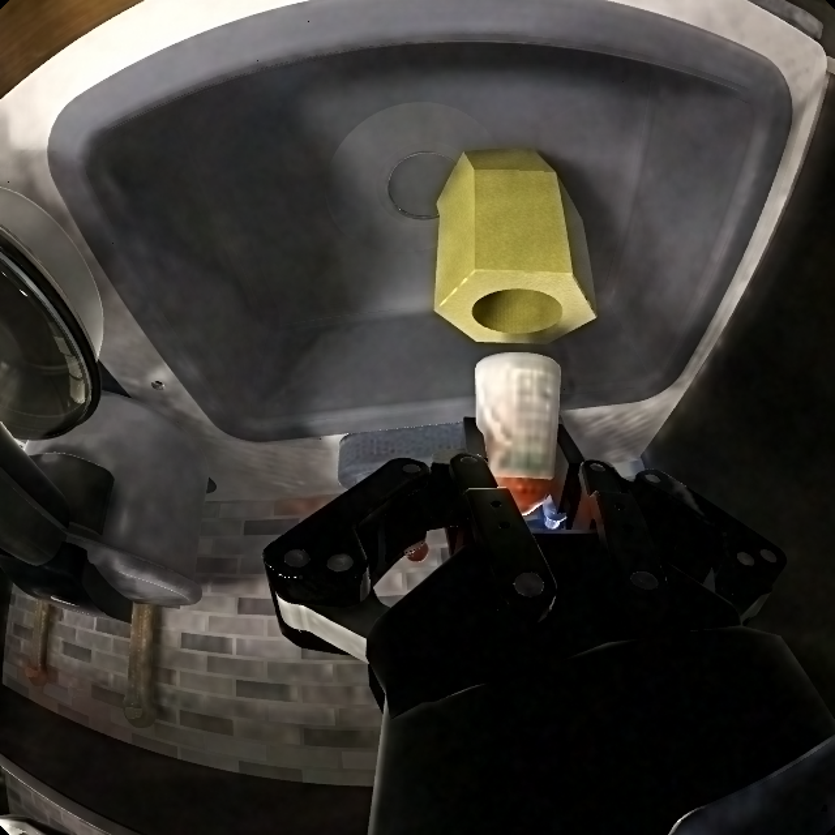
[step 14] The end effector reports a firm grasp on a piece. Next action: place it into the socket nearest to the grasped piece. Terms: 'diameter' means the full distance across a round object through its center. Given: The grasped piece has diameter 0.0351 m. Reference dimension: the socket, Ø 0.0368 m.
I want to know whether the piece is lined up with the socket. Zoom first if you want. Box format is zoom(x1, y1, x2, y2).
zoom(380, 260, 700, 580)
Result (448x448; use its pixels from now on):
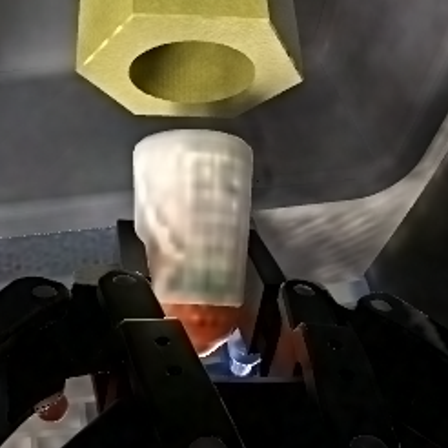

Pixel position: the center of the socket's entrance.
(192, 74)

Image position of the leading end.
(193, 146)

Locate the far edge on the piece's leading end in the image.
(193, 163)

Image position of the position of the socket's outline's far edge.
(192, 102)

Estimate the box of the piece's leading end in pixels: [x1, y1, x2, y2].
[135, 126, 251, 163]

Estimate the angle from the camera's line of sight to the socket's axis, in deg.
61 degrees

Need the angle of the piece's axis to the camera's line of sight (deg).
72 degrees

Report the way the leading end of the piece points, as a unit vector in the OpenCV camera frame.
[0.07, -0.98, 0.17]

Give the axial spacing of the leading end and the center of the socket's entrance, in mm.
17.9 mm

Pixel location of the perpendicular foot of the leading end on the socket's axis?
(193, 131)

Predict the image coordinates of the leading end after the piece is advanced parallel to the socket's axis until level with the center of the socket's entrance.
(192, 92)

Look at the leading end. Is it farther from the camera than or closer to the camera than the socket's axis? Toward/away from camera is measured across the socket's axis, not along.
farther

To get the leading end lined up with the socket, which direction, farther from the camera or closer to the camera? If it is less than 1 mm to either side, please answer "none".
closer

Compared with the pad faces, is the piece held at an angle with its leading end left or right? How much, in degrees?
0 degrees

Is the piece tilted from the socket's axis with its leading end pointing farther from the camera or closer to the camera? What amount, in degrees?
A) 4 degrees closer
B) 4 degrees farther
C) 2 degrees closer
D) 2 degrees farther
A

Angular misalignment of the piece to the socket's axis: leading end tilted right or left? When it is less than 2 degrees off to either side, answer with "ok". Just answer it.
ok
